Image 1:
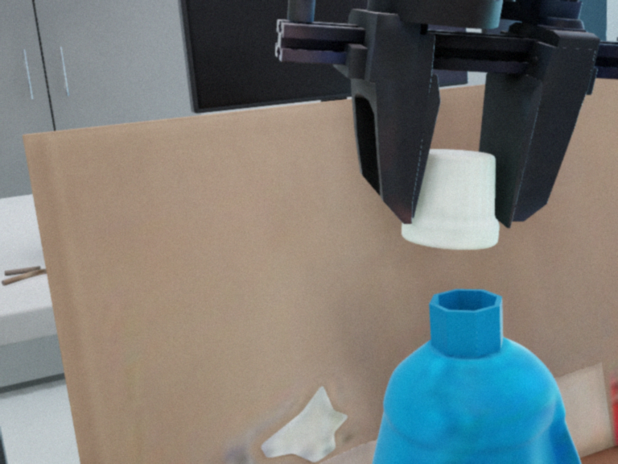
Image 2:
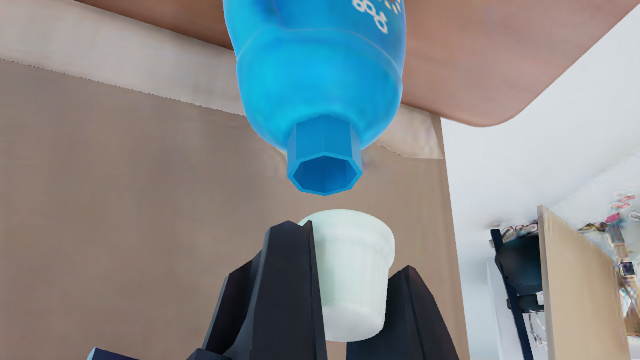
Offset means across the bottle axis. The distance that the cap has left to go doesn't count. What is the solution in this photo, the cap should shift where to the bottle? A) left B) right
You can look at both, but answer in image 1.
B

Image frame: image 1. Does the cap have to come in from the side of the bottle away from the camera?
No

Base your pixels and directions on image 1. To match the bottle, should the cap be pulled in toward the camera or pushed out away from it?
Pushed out

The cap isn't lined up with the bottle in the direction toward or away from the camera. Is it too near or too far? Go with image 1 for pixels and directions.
Too near

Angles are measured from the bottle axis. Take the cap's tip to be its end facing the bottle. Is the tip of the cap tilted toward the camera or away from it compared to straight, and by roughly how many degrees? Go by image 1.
Toward the camera, 3°

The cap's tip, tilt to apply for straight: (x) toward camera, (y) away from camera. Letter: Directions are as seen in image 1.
y

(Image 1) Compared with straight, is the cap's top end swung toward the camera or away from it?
The top end is swung away from the camera.

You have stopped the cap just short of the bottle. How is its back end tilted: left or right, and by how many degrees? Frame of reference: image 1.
Right, 7°

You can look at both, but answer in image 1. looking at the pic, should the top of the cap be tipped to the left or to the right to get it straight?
left

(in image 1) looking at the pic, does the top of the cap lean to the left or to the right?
right
